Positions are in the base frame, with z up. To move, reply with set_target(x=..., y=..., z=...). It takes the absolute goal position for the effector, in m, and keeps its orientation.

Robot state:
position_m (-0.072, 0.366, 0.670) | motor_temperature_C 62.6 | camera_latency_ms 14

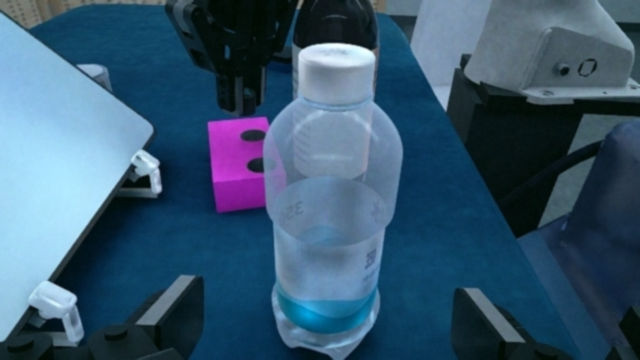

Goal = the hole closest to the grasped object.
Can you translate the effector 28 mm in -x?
set_target(x=-0.100, y=0.366, z=0.670)
